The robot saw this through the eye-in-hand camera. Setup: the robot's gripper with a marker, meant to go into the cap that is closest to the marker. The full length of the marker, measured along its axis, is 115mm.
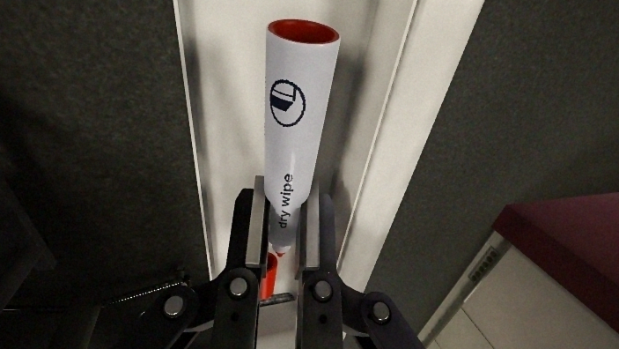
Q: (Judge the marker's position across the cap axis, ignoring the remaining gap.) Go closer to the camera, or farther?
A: Farther.
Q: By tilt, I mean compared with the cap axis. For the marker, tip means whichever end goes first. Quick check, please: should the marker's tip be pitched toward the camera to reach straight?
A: Yes
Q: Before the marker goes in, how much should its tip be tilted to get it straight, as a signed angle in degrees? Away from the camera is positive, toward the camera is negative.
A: -12°
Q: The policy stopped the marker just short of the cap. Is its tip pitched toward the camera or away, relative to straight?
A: Its tip is pitched away from the camera.
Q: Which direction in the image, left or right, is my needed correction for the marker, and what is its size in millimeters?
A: Left, 8.9 mm
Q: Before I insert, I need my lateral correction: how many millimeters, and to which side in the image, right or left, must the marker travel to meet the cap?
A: 8.9 mm, left
